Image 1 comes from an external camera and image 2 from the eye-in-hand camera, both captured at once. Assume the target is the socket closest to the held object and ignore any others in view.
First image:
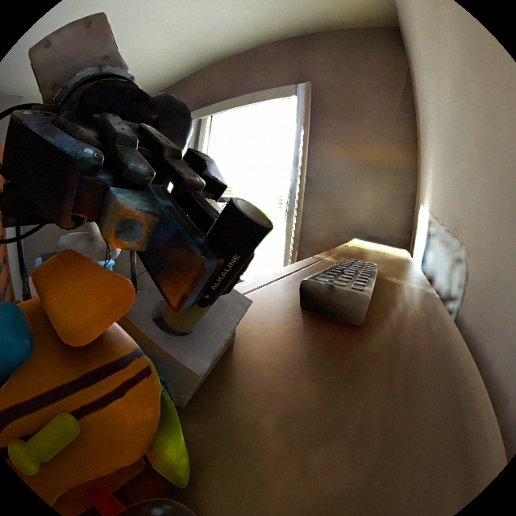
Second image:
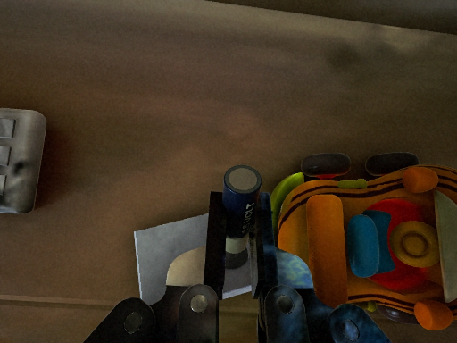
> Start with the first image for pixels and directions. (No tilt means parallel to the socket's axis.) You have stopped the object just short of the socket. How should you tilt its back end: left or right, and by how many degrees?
Left, 7°
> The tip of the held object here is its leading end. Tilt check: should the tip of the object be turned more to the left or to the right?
right
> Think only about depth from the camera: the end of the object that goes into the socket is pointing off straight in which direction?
Away from the camera
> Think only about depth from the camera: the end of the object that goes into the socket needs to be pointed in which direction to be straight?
Toward the camera
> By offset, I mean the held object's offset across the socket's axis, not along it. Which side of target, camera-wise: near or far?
Near.
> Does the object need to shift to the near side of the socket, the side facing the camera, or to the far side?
far
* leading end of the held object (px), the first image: [178, 318]
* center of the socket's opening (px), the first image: [174, 316]
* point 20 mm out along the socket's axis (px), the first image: [190, 278]
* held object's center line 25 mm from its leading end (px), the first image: [207, 275]
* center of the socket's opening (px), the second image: [230, 249]
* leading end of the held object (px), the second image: [233, 241]
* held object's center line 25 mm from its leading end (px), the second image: [237, 215]
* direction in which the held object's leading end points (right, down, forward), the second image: [-0.05, 0.65, 0.76]
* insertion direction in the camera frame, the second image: [-0.03, 0.52, 0.85]
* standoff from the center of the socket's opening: 2.8 mm
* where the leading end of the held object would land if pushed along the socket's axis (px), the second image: [233, 243]
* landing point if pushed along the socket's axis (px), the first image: [176, 323]
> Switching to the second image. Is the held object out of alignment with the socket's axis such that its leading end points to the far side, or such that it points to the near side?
near side
